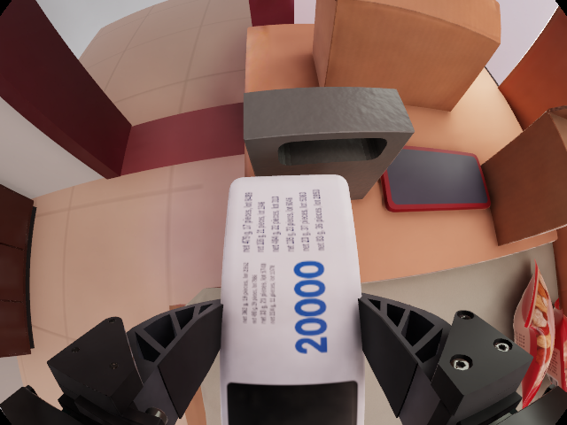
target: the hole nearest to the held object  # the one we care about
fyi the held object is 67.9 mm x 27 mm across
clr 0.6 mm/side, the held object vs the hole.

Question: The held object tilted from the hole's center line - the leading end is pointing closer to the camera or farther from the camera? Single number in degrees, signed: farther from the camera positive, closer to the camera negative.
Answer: 9
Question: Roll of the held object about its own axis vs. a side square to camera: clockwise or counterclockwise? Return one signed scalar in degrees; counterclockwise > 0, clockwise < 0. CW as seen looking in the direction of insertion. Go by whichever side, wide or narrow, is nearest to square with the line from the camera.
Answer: 1
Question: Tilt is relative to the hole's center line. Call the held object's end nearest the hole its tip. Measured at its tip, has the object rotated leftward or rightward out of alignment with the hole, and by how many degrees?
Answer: Rightward, 3°
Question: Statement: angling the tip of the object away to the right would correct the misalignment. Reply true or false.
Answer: false
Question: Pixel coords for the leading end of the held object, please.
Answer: (288, 182)
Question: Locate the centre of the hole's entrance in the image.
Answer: (333, 151)
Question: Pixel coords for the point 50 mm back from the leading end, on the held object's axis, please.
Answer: (290, 266)
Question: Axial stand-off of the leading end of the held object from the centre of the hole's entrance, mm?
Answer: 17.2 mm
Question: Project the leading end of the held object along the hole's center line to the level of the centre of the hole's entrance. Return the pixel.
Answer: (286, 157)
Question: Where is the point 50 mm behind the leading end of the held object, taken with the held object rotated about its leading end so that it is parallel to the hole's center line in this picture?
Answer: (297, 267)
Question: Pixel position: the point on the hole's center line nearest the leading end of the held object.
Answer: (338, 176)
